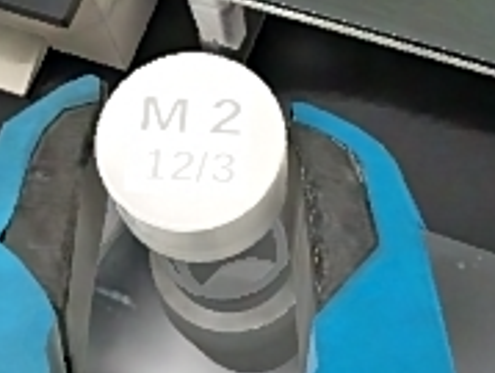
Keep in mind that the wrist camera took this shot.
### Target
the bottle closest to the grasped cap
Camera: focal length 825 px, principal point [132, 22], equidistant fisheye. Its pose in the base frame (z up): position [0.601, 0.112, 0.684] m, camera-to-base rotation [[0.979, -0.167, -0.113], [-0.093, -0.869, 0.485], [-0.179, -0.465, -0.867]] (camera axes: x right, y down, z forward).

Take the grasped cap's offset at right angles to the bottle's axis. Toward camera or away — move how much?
11 mm toward the camera.
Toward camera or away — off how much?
11 mm away from the camera.
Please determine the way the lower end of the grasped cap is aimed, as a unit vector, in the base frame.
[-0.01, 0.00, -1.00]
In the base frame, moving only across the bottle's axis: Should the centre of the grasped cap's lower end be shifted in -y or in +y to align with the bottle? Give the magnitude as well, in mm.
11 mm -y
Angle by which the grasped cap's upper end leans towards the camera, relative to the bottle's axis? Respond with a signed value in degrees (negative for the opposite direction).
0
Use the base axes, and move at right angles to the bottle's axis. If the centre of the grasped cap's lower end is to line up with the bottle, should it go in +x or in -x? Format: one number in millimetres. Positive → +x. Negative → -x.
3
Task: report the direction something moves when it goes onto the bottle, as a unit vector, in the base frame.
[0.00, 0.00, -1.00]
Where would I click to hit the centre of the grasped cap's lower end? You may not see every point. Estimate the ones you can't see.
[200, 176]
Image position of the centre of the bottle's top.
[223, 228]
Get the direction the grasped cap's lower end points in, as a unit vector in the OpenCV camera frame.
[0.17, 0.46, 0.87]
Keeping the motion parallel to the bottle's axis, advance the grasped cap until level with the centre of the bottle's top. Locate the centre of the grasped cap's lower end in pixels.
[204, 187]
